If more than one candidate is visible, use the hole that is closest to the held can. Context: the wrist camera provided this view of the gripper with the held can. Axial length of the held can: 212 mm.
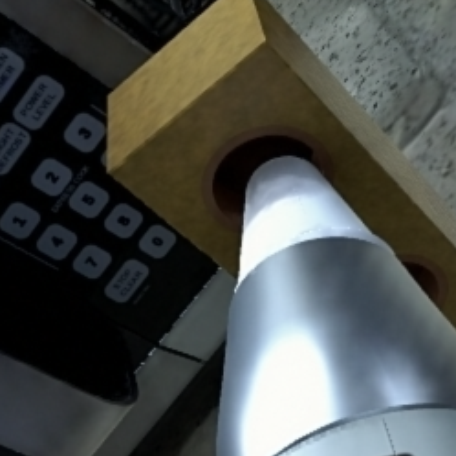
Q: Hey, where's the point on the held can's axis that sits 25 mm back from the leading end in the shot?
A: (302, 248)
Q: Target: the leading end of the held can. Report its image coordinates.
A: (282, 181)
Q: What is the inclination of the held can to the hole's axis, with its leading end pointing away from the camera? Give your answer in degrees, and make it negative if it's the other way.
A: -4
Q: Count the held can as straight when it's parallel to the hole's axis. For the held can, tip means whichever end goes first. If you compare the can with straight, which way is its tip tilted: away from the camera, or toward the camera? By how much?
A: Toward the camera, 4 degrees
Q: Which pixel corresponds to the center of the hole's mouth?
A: (268, 183)
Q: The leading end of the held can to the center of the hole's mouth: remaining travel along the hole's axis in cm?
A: 0.36 cm
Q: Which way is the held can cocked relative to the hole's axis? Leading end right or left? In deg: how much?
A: 1° left
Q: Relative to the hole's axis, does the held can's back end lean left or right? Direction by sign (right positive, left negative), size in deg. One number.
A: 1
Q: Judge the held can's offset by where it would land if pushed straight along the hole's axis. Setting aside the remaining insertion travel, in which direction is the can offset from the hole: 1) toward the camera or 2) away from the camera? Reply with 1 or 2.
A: 1
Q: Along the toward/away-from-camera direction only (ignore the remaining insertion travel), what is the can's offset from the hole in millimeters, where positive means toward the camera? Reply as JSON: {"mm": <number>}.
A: {"mm": 2.1}
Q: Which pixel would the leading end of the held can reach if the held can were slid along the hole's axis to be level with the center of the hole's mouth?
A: (280, 172)
